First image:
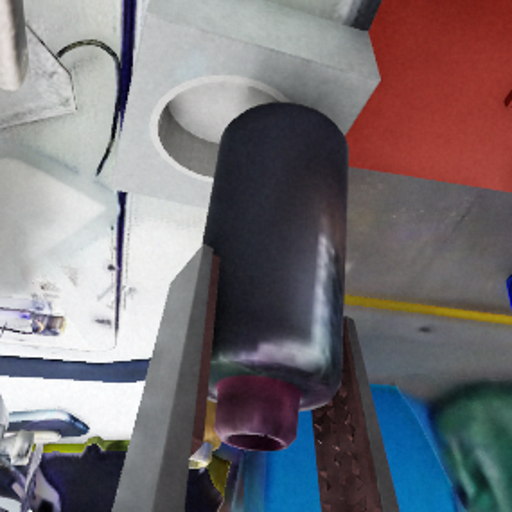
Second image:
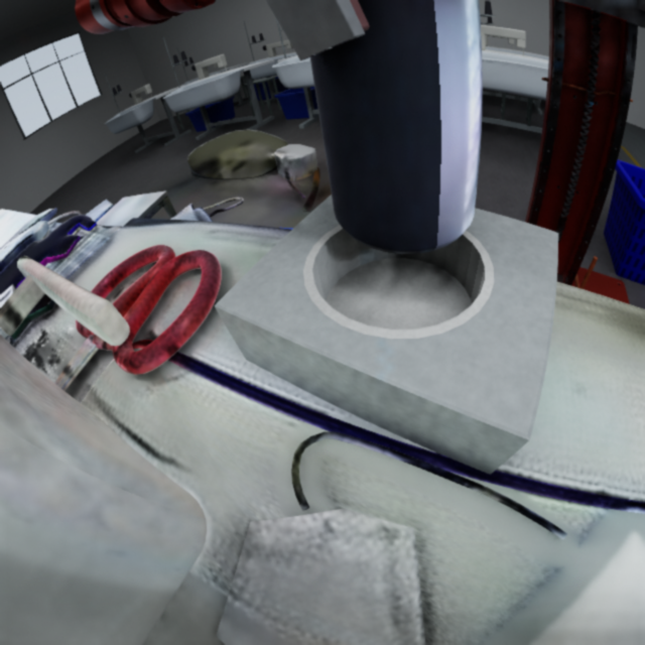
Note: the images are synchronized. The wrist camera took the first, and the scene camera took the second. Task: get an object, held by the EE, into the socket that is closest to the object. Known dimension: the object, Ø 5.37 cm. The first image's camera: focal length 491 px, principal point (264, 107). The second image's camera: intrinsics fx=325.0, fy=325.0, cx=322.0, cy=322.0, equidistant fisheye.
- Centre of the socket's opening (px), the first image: (226, 135)
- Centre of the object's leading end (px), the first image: (284, 145)
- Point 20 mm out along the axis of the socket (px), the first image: (223, 170)
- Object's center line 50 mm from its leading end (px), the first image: (274, 249)
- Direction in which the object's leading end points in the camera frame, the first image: [0.10, -0.67, 0.74]
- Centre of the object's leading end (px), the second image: (404, 210)
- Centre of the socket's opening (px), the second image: (398, 260)
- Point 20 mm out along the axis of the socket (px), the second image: (397, 210)
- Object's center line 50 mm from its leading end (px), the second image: (398, 83)
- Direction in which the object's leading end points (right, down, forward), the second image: [0.18, 0.57, 0.80]
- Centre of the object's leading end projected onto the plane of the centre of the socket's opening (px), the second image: (404, 221)
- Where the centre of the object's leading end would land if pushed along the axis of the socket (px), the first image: (284, 136)

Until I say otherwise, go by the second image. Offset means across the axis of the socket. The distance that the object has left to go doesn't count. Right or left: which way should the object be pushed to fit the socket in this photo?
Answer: It should be pushed to the left.

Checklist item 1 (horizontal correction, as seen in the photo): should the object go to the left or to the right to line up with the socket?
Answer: Left

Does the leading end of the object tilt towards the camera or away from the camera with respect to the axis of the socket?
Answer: Away

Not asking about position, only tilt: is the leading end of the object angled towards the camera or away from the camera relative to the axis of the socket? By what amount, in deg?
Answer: Away, 5 deg

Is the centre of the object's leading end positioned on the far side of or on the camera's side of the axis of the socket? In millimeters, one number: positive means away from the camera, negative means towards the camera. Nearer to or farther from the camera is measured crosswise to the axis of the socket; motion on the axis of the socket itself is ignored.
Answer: 24.6
